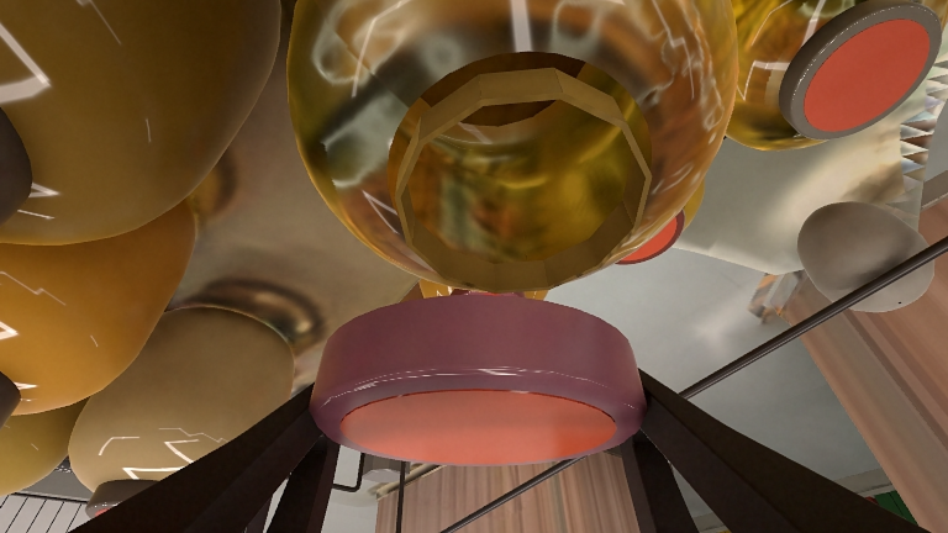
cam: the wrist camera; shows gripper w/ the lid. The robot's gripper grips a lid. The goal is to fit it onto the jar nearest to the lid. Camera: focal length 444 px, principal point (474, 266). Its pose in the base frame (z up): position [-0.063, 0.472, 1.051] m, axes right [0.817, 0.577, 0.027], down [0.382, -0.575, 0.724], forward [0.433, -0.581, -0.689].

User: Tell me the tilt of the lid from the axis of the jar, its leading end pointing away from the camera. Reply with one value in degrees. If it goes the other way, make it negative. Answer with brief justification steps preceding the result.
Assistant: If it were straight, the lid would be seen about 60° from end-on
It's seen about 68° from end-on
Its tail end leans 68 - 60 = 8° farther from the camera, so its leading end points closer to the camera
Final answer: -8

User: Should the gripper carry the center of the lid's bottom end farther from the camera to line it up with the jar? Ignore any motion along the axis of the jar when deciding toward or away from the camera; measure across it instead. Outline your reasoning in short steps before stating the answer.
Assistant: Leading end at (478, 371), jar at (521, 213)
Gap along the axis ≈ 29.5 mm
Pushed straight on, it lands at (474, 280)
Its miss has a component of 62.2 px farther from the camera
Scale that way ≈ 2.66 px/mm
Offset = 62.2 / 2.66 = 23.4 mm
Final answer: no

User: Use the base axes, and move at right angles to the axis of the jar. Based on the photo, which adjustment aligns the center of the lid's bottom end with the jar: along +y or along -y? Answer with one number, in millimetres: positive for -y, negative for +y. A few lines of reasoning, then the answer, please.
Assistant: Move right ≈ 14.1 mm, along [0.75, 0.66, 0.00]
Move farther from the camera ≈ -23.3 mm, along [0.66, -0.75, 0.00]
y: 14.1 × 0.66 + -23.3 × -0.75 = 26.8 mm
Final answer: -26.8

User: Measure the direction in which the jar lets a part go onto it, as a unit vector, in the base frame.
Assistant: [0.00, 0.00, -1.00]

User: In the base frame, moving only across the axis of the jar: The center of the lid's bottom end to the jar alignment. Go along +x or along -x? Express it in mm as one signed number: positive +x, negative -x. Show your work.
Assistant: Move right ≈ 14.1 mm, along [0.75, 0.66, 0.00]
Move farther from the camera ≈ -23.3 mm, along [0.66, -0.75, 0.00]
x: 14.1 × 0.75 + -23.3 × 0.66 = -4.8 mm
Final answer: -4.8

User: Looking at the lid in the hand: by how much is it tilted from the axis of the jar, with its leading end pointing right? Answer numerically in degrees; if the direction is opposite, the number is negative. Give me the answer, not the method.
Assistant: +3

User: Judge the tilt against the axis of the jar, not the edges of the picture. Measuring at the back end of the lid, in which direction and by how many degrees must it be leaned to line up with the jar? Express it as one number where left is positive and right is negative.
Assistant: -3°

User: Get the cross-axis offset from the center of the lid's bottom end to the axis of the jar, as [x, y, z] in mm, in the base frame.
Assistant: [-4.7, 26.9, 0.0]

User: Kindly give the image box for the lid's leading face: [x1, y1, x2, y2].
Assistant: [322, 294, 633, 415]

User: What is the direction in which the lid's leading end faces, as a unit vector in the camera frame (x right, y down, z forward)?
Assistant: [0.00, -0.82, 0.57]

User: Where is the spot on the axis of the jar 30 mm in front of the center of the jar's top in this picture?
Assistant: (537, 309)

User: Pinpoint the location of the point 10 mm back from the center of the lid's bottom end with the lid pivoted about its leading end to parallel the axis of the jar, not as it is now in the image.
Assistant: (479, 410)

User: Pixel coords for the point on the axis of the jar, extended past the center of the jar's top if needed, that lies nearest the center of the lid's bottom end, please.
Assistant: (536, 307)
